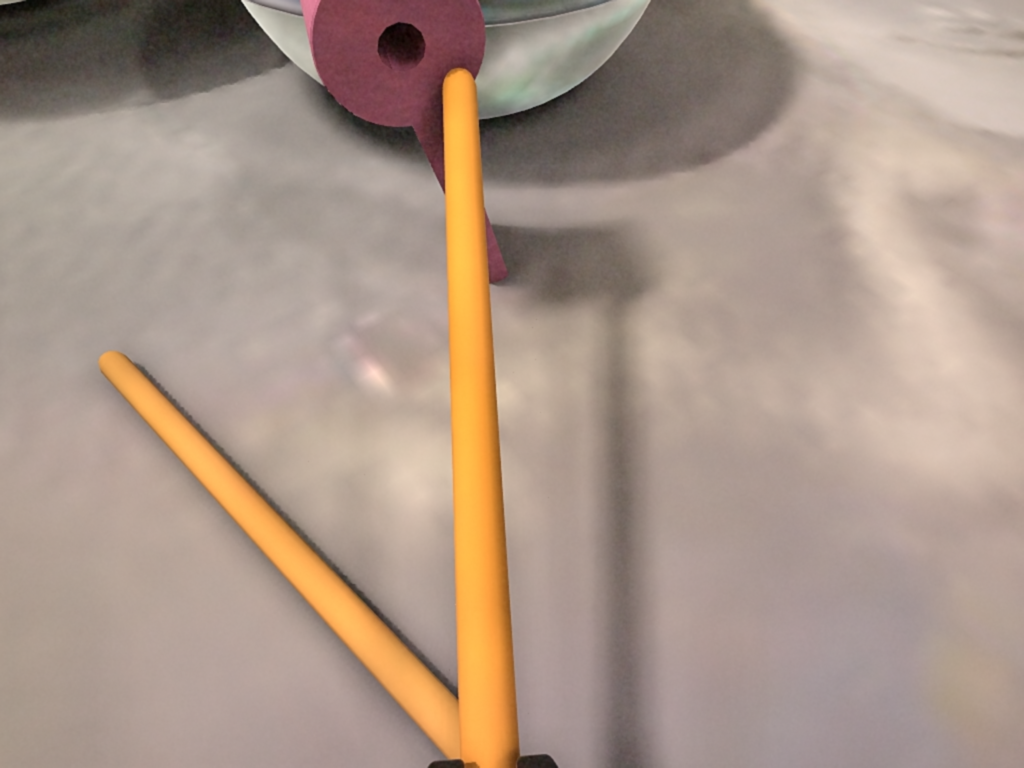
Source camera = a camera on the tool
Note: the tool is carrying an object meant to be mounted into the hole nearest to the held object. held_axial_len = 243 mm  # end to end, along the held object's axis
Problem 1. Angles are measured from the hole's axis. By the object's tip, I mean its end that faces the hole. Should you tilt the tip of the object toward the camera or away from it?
away
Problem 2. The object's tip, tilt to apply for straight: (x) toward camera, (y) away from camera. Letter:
y
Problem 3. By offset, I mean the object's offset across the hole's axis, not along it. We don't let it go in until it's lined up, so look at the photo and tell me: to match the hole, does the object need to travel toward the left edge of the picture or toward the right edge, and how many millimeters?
Toward the left edge, 7.7 mm
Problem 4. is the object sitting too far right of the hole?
yes
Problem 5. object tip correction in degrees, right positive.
-15
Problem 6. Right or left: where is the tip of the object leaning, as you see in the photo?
right
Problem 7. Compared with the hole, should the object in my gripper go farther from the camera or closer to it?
It should go closer to the camera.
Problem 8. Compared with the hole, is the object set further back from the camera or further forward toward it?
Further back
